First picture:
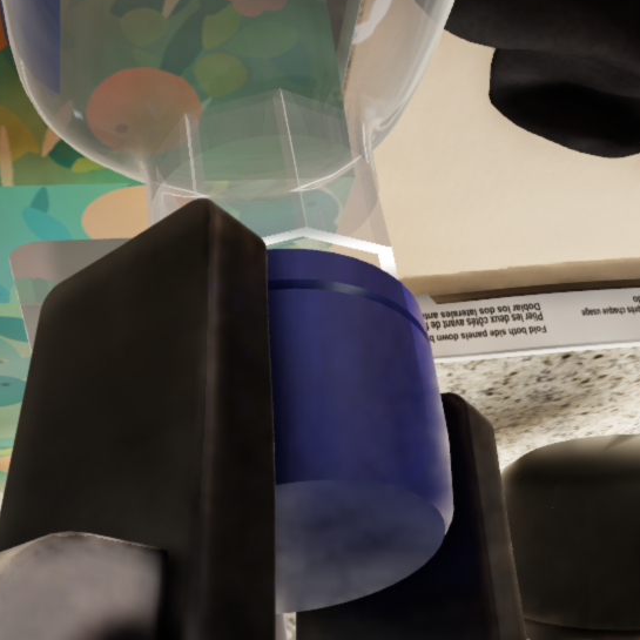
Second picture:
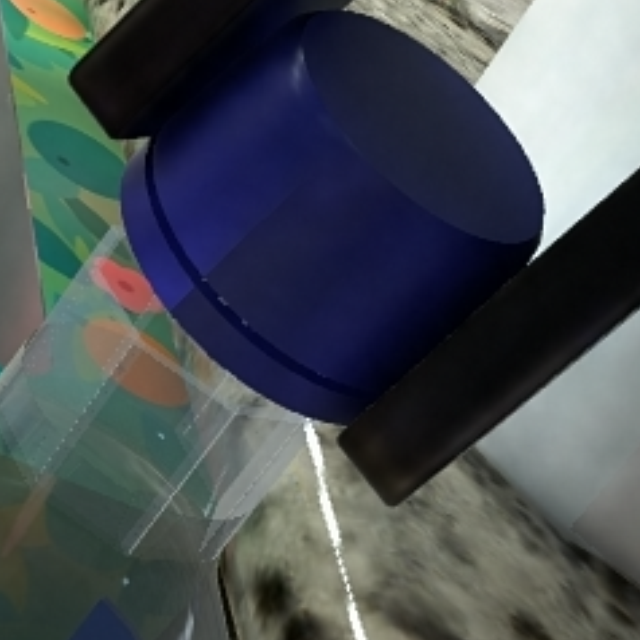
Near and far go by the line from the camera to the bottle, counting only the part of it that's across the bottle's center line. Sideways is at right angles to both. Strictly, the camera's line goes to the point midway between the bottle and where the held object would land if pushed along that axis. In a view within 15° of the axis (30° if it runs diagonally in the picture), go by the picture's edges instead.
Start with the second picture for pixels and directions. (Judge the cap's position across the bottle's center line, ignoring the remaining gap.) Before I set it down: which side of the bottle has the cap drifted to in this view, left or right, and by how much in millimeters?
Right, 1.4 millimeters
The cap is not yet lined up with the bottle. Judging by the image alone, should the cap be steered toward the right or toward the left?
Toward the left
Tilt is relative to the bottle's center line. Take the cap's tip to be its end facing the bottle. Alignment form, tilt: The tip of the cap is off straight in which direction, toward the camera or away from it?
The tip is off straight by 9.1° away from the camera.
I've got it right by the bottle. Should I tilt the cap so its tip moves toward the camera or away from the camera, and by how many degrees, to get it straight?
Tip toward the camera, 9.1°
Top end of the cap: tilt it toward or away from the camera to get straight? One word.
away
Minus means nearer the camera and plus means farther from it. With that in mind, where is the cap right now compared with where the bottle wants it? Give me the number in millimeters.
+1.8 mm
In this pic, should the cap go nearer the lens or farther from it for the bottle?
Nearer
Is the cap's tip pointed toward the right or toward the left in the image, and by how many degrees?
Toward the left, 7.3°
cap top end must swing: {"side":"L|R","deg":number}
{"side":"L","deg":7.3}
